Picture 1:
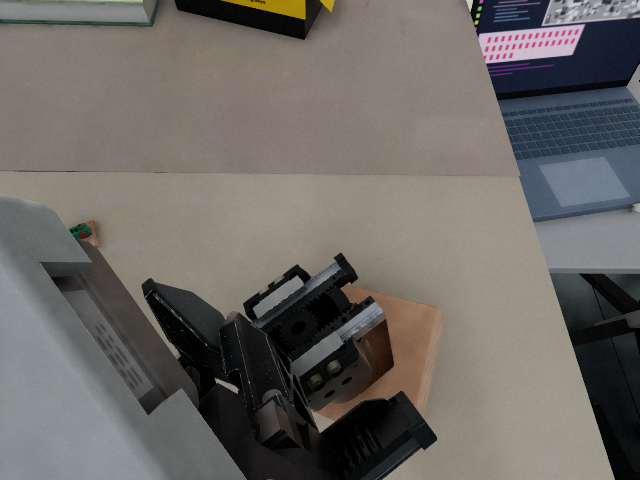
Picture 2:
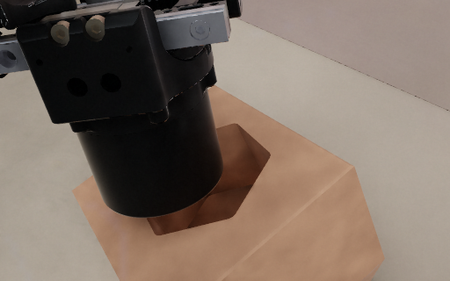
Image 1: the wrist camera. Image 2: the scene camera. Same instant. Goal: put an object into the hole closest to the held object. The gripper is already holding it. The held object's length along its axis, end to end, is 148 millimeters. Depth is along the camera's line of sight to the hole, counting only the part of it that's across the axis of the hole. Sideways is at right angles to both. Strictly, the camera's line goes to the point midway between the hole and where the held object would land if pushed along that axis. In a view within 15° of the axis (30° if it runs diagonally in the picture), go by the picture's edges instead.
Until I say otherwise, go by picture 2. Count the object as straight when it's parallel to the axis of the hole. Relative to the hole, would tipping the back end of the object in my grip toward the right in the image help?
No
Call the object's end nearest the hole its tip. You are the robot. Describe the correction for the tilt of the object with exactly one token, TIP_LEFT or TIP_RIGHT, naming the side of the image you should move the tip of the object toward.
TIP_RIGHT
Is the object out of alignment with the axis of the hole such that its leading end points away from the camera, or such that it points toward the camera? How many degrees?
toward, 3°
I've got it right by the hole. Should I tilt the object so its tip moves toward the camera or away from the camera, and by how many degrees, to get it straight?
Tip away from the camera, 3°
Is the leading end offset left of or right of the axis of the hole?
left
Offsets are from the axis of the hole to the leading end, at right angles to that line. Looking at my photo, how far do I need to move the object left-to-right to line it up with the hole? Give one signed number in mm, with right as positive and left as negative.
+12.8 mm
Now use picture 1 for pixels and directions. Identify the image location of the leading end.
x=336, y=363
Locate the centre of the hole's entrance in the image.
x=350, y=346
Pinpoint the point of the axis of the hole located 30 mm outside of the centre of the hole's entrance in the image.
x=334, y=344
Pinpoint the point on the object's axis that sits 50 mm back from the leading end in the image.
x=310, y=339
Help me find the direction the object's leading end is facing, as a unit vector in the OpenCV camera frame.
[0.32, 0.53, 0.79]
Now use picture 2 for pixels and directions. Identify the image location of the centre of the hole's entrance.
x=199, y=174
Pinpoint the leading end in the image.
x=163, y=179
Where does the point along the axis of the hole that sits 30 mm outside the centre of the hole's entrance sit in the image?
x=164, y=120
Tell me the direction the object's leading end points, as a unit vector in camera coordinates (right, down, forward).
[0.17, 0.84, 0.51]
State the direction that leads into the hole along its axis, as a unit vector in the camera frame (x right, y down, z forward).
[0.39, 0.70, 0.60]
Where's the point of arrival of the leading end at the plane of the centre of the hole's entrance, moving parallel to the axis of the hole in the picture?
x=170, y=189
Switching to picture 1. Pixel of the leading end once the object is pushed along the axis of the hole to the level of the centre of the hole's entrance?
x=340, y=363
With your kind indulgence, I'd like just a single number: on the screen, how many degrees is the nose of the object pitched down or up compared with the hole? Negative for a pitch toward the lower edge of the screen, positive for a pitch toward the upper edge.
-15°
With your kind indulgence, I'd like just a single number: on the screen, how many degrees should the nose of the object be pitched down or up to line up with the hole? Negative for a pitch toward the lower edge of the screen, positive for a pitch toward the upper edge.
+15°
